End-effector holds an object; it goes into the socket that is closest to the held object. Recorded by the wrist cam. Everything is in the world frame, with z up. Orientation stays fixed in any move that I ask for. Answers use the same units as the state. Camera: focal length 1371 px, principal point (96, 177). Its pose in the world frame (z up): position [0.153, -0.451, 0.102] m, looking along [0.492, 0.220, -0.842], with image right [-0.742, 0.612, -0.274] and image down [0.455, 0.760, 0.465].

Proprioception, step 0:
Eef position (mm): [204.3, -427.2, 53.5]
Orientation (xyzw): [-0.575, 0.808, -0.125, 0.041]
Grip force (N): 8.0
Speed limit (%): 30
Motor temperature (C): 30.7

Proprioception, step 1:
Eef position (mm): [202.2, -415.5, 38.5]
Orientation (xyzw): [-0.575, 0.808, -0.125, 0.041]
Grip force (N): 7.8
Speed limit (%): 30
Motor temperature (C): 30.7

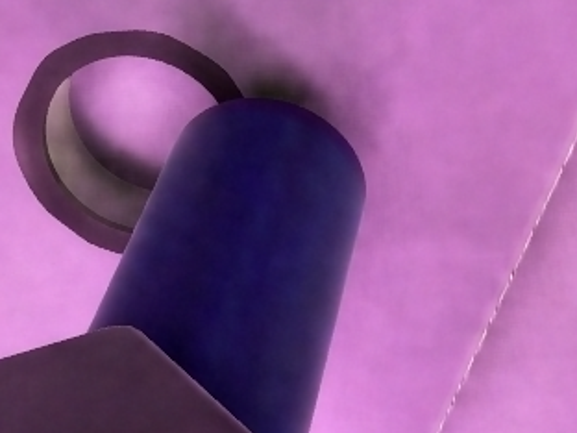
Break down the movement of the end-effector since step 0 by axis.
[-2.1, 11.7, -15.0]

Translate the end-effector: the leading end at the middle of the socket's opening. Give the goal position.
[211.9, -422.3, 34.3]
